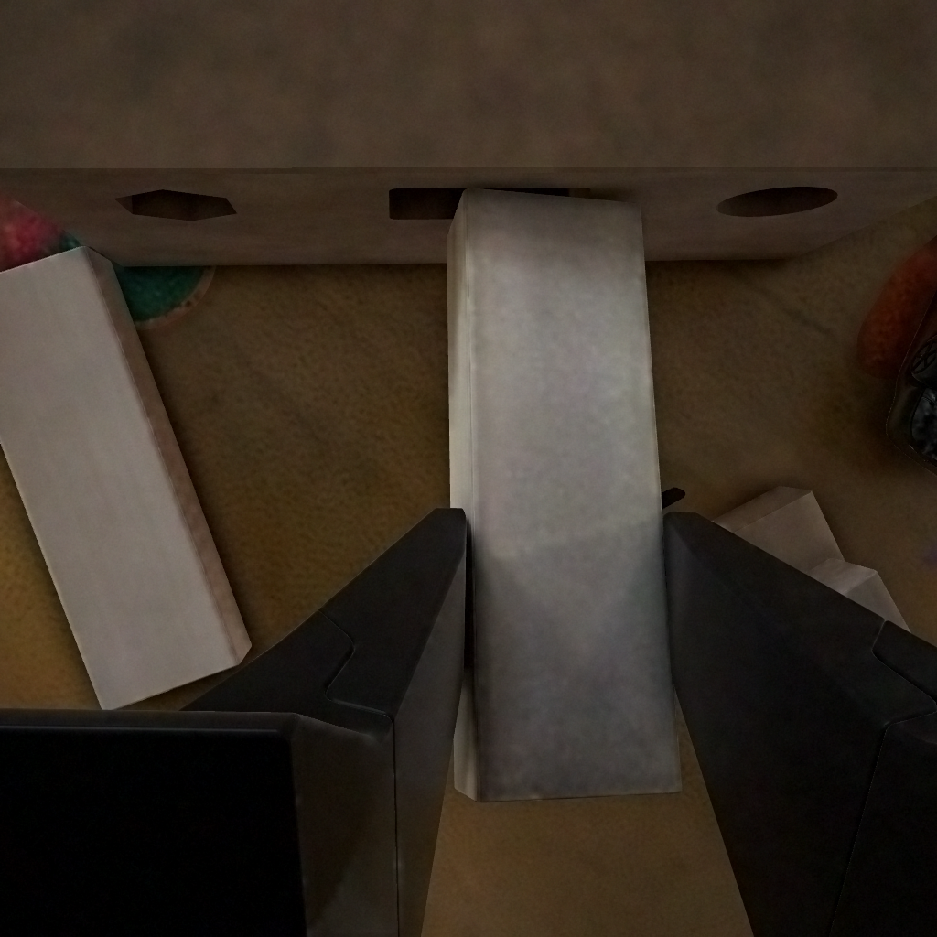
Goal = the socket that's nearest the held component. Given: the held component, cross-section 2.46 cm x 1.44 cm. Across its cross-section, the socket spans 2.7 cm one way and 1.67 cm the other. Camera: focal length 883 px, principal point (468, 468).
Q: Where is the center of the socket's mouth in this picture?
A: (485, 204)

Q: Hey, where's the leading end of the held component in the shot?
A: (540, 221)

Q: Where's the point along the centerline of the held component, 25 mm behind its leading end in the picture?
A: (547, 391)

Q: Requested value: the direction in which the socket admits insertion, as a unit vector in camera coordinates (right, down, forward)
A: [-0.03, -1.00, -0.04]

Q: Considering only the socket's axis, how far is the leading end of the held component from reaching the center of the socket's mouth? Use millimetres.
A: 3 mm

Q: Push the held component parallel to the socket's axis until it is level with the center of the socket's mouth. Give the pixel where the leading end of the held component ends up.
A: (540, 201)

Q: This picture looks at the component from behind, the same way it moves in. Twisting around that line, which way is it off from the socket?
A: Clockwise.

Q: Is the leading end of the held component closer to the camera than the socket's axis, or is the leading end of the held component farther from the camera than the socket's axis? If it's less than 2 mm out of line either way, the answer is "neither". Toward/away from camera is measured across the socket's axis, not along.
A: neither

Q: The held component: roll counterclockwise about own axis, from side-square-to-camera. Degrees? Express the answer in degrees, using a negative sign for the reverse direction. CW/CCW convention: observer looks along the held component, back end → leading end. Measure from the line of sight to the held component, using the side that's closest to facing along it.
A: -17

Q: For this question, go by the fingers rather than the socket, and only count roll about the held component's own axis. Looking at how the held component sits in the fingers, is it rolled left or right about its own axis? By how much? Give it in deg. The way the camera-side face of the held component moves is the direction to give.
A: 11° right

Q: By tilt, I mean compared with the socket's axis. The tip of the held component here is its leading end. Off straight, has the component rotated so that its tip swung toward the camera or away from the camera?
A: Away from the camera

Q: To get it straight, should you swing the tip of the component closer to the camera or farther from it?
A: closer
